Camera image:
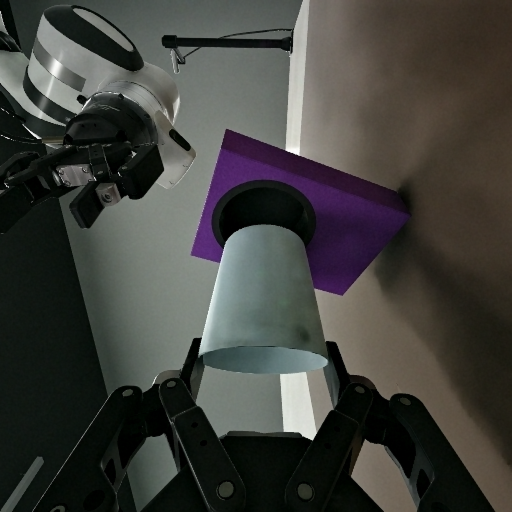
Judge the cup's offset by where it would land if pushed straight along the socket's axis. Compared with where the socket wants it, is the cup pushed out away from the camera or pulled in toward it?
Pushed out
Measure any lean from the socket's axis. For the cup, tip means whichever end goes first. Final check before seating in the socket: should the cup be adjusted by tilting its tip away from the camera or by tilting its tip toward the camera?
It should be adjusted by tilting its tip 16° away from the camera.
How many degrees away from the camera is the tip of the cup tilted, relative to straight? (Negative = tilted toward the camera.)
-16°
